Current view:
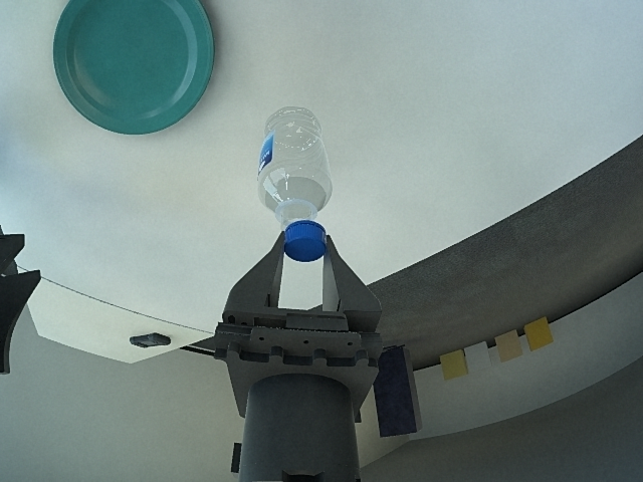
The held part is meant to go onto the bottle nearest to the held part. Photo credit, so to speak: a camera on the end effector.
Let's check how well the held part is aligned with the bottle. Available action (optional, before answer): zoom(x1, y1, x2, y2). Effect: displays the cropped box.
zoom(240, 180, 350, 290)
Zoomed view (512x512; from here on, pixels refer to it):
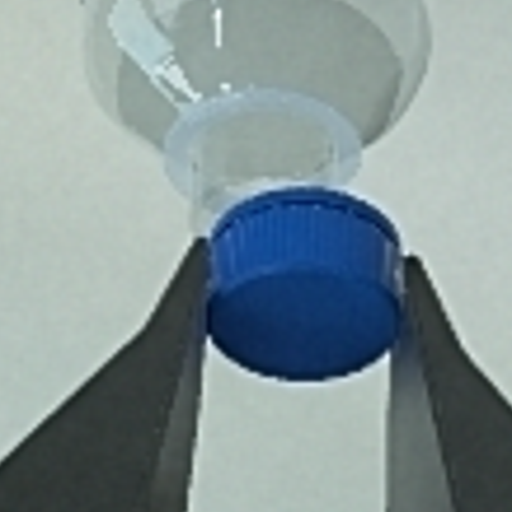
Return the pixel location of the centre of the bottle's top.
(265,220)
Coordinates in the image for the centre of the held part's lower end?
(304,251)
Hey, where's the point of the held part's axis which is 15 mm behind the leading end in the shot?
(303,328)
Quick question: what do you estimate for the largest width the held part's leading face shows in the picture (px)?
194 px
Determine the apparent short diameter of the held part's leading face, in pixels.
124 px
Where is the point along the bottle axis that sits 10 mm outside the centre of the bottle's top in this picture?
(268,273)
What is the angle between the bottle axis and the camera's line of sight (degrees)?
53 degrees
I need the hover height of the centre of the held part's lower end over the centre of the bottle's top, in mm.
4 mm
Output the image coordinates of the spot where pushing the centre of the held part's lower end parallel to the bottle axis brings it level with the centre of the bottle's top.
(302,229)
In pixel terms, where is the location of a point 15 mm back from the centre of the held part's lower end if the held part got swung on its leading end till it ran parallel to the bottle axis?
(310,332)
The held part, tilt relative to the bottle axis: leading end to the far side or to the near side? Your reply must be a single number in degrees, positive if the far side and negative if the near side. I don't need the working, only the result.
5
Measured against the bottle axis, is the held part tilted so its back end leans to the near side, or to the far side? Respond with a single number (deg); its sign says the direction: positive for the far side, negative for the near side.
-5
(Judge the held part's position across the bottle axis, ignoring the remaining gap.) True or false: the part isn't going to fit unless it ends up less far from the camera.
True
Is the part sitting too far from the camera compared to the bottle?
Yes
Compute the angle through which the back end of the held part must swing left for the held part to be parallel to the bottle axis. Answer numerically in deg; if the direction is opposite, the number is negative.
-4
